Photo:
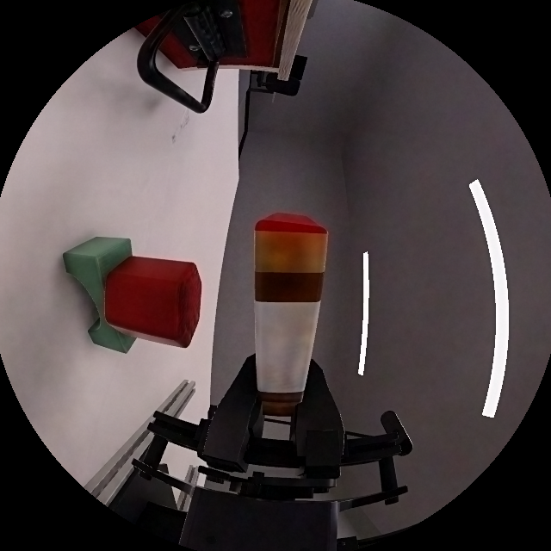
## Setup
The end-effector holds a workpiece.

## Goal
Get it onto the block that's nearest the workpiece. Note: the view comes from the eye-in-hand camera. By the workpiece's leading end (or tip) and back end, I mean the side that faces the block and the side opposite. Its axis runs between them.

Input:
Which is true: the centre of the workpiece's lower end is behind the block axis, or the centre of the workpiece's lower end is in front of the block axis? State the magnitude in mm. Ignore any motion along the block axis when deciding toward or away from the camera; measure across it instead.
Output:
18.3 mm in front

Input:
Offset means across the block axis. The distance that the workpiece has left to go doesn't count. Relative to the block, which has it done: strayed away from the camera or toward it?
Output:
toward

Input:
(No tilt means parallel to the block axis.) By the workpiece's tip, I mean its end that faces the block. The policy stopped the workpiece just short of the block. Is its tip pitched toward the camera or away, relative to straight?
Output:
Its tip is pitched away from the camera.

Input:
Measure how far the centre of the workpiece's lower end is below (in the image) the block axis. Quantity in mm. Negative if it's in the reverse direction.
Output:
-0.5

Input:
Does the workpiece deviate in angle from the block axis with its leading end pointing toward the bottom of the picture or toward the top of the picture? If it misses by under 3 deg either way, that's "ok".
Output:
ok
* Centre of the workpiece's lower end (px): [264, 313]
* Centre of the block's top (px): [192, 305]
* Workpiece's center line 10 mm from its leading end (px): [289, 314]
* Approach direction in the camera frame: [-0.99, -0.11, -0.12]
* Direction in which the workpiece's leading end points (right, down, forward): [-1.00, -0.06, 0.07]
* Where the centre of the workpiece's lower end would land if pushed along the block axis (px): [180, 302]
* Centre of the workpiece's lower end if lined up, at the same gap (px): [261, 314]
